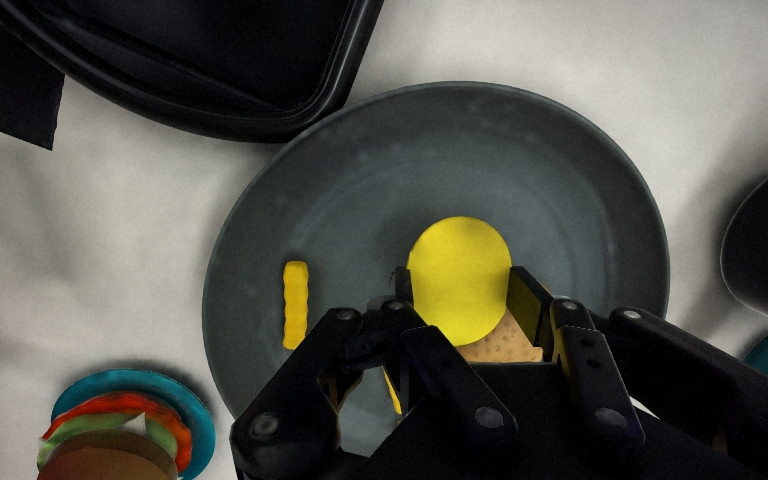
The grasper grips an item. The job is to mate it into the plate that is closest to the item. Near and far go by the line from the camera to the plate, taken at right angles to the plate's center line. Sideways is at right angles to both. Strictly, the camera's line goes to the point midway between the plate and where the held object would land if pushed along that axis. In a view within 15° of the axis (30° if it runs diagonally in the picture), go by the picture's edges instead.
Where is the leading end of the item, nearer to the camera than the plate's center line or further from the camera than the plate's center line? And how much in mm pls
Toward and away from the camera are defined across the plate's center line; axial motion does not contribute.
25.8 mm nearer
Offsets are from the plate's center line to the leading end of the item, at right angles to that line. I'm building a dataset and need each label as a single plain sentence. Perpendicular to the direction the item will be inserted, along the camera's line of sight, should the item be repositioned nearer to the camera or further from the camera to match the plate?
It should be repositioned further from the camera.
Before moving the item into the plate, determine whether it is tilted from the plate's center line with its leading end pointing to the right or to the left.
right
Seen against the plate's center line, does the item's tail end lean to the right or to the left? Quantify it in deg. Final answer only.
3.6° left
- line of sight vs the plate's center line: 36.1°
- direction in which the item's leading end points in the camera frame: [-0.02, -0.30, 0.95]
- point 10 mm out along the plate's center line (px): (451, 347)
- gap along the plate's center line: 1.9 mm
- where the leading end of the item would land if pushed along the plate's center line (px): (456, 282)
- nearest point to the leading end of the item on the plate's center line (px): (447, 338)
